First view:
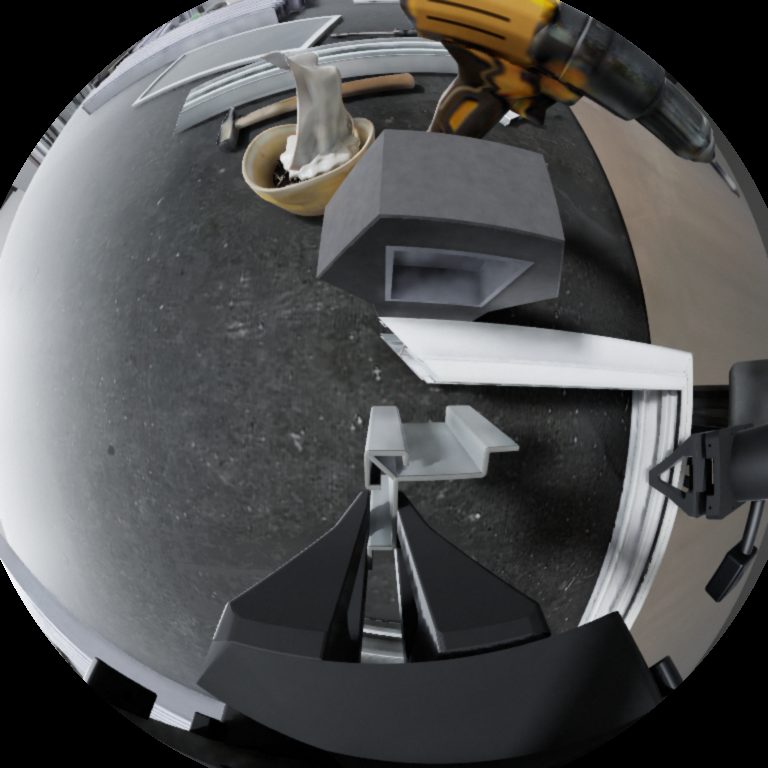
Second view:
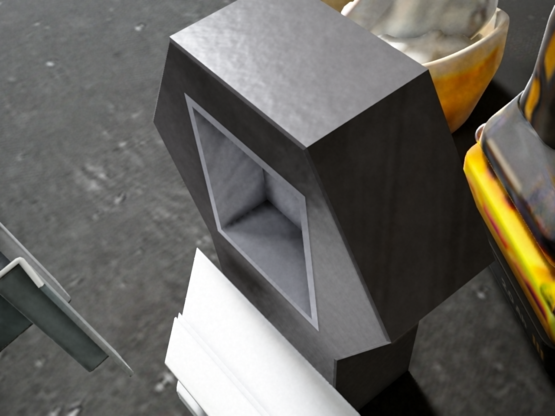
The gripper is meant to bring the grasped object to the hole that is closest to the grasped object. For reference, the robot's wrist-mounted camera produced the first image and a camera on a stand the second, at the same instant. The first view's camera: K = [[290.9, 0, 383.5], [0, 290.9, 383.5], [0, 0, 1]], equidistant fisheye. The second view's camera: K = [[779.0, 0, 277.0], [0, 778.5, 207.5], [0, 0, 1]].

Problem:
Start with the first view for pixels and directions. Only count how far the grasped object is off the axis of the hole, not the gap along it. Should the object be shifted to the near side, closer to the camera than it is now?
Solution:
No
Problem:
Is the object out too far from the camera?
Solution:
No
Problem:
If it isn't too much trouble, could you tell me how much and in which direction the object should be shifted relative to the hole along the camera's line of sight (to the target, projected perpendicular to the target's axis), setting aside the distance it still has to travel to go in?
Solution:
18 mm away from the camera
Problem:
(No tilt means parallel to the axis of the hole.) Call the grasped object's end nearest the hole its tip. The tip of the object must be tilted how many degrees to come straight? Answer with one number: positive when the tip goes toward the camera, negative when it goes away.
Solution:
-10°
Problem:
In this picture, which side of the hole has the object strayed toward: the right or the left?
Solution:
It has strayed toward the left.
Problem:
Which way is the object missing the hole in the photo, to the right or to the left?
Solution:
It's missing it to the left.
